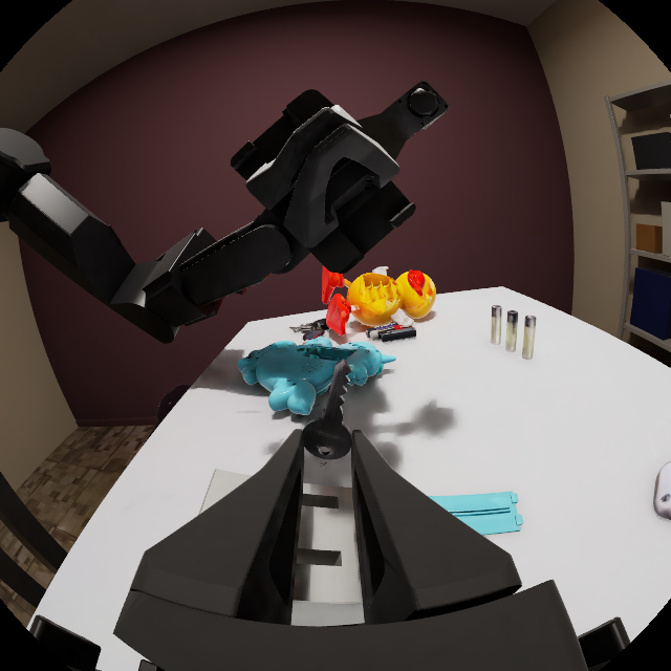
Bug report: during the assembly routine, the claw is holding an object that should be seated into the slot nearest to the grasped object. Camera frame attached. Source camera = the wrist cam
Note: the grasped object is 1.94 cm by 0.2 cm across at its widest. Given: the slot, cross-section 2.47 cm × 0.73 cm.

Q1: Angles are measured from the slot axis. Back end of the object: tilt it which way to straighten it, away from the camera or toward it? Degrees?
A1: Toward the camera, 4°
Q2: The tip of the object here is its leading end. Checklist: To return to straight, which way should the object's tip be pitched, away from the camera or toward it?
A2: The tip should be pitched 4° away from the camera.
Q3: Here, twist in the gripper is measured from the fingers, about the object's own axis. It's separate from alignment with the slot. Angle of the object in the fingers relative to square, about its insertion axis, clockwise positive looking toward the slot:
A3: +9°
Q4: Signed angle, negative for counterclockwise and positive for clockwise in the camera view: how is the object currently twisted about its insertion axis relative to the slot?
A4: 11°
